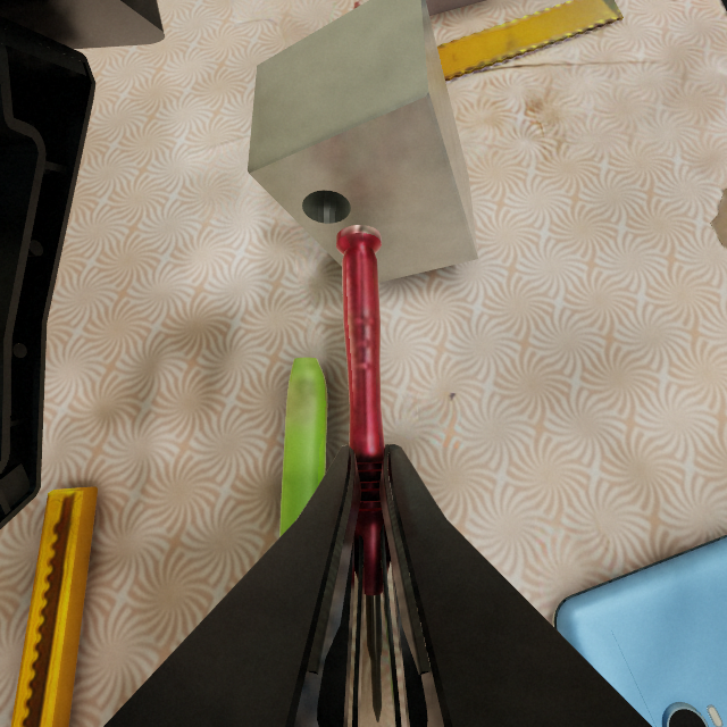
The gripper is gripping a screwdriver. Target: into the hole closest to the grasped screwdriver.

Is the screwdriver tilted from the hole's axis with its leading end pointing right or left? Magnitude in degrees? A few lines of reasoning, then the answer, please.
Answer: Leading end at (358, 235)
50 mm back along its center line: (364, 401)
If it were straight, that would be at (360, 400)
The difference has a component of 5.0 px right
At about 3.77 px/mm, that's 5.0 / 3.77 = 1.3 mm
Its rear end leans asin(1.3 / 50) = 1° that way, so its leading end points left
Answer: Left, 1 degree
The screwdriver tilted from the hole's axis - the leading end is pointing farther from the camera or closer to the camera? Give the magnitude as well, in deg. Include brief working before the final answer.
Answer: If it were straight, the screwdriver would be seen about 55° from end-on
It's seen about 57° from end-on
Its rear end leans 57 - 55 = 2° farther from the camera, so its leading end points closer to the camera
Answer: Closer, 2 degrees
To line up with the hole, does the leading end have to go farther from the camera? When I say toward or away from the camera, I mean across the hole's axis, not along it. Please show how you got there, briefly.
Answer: Leading end at (358, 235), hole at (326, 207)
Gap along the axis ≈ 8.1 mm
Pushed straight in, it lands at (358, 212)
Its miss has a component of 3.6 px farther from the camera
Scale that way ≈ 2.25 px/mm
Offset = 3.6 / 2.25 = 1.6 mm
Answer: No
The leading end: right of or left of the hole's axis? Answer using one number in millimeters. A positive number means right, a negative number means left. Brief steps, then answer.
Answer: Leading end at (358, 235), hole at (326, 207)
Gap along the axis ≈ 8.1 mm
Pushed straight in, it lands at (358, 212)
Its miss has a component of 31.7 px right
Scale that way ≈ 3.31 px/mm
Offset = 31.7 / 3.31 = 9.6 mm
Answer: 9.6
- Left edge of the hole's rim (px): (302, 207)
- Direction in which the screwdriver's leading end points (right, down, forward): [-0.04, -0.97, 0.23]
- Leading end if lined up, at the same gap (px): (326, 231)
